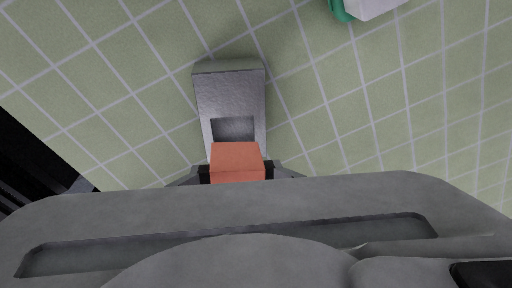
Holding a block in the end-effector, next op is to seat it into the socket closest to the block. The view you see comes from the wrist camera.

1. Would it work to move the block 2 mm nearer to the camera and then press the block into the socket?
No. Turn the block 4 degrees anticlockwise, as seen from its tail end. Then make that move, and slide it straight in.
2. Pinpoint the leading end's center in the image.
(235,161)
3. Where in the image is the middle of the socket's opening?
(233,135)
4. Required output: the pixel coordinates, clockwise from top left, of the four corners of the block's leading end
(210,142), (258,140), (257,178), (214,180)
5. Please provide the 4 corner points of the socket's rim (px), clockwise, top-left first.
(209,118), (253,114), (255,151), (215,155)
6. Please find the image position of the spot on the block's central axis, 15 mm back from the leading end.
(235,173)
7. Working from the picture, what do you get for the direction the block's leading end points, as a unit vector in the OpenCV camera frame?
[-0.10, -0.53, 0.84]
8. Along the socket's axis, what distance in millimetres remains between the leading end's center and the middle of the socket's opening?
35 mm
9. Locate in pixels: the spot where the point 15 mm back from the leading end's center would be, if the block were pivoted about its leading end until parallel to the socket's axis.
(236,173)
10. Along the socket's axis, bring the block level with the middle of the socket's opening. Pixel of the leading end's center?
(233,137)
